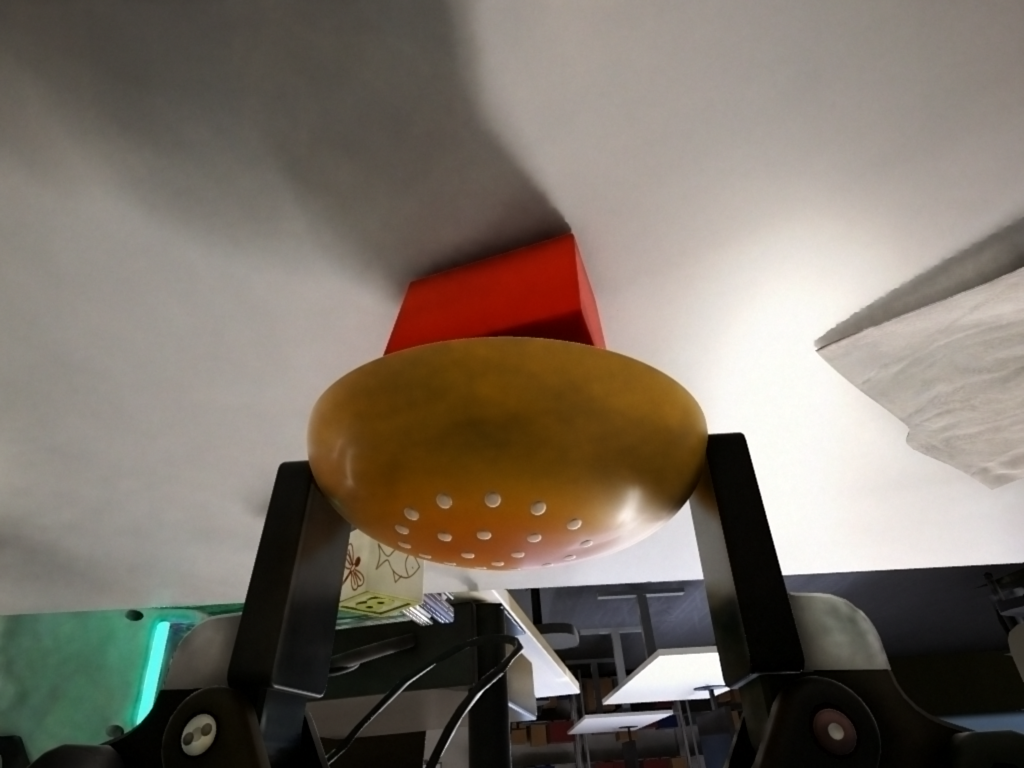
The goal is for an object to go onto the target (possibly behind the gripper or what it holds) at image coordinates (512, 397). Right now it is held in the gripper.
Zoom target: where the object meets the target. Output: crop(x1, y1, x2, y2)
crop(150, 160, 740, 750)
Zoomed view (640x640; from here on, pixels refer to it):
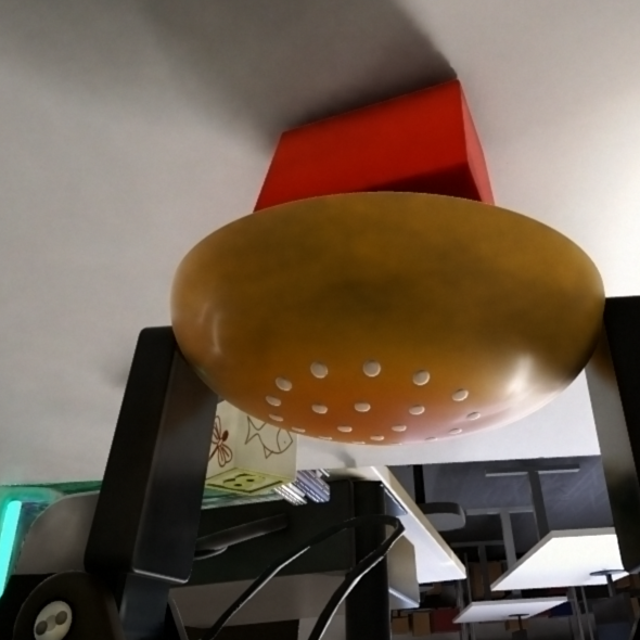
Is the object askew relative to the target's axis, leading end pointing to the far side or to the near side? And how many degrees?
near side, 3°
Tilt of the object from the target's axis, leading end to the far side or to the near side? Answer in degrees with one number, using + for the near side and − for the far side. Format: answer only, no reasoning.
3
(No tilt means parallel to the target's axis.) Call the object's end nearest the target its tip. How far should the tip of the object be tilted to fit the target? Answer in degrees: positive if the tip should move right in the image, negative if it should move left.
-3°
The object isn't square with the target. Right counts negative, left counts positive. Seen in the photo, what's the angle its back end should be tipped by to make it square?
-3°
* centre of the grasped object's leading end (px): (388, 316)
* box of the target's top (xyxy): [245, 162, 515, 324]
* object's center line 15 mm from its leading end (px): (387, 398)
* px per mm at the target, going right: 5.2
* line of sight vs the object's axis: 64°
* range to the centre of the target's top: 11.8 cm
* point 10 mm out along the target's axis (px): (396, 303)
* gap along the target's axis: 12.9 mm
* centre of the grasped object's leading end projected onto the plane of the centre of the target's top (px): (384, 256)
